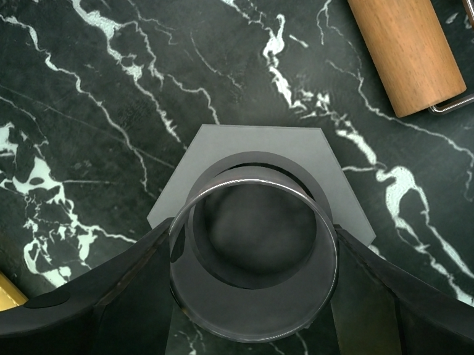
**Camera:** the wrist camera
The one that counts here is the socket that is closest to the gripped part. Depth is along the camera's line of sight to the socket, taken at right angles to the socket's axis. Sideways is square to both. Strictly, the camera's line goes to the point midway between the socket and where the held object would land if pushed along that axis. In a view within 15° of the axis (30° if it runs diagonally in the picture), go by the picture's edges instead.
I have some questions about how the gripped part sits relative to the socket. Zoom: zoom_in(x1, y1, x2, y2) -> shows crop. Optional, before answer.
zoom_in(150, 130, 360, 340)
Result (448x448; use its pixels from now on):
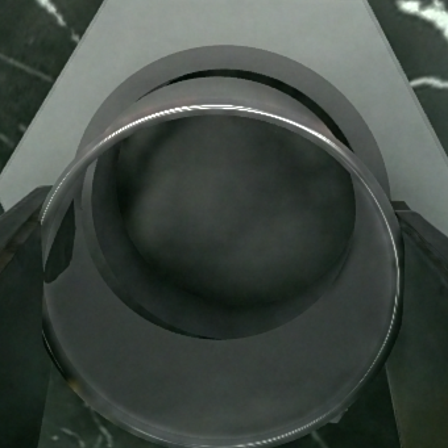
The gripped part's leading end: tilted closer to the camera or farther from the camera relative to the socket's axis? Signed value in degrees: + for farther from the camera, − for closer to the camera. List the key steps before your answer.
Leading end at (217, 213)
30 mm back along its center line: (216, 274)
If it were straight, that would be at (193, 257)
The difference has a component of 4.6 px farther from the camera
At about 5.74 px/mm, that's 4.6 / 5.74 = 0.8 mm
Its rear end leans asin(0.8 / 30) = 2° that way, so its leading end points closer to the camera
=> -2
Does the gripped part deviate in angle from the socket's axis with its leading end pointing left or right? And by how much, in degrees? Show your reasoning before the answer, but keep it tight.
Leading end at (217, 213)
30 mm back along its center line: (216, 274)
If it were straight, that would be at (193, 257)
The difference has a component of 27.8 px right
At about 6.06 px/mm, that's 27.8 / 6.06 = 4.6 mm
Its rear end leans asin(4.6 / 30) = 9° that way, so its leading end points left
=> 9° left
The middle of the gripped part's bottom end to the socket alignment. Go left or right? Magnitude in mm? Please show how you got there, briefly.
Leading end at (217, 213), socket at (224, 206)
Gap along the axis ≈ 7.9 mm
Pushed straight in, it lands at (222, 204)
Its miss has a component of 3.1 px left
Scale that way ≈ 4.68 px/mm
Offset = 3.1 / 4.68 = 0.7 mm
=> 0.7 mm right
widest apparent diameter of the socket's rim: 278 px
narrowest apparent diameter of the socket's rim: 266 px
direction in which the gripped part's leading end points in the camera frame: [0.05, -0.19, 0.98]
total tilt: 9°
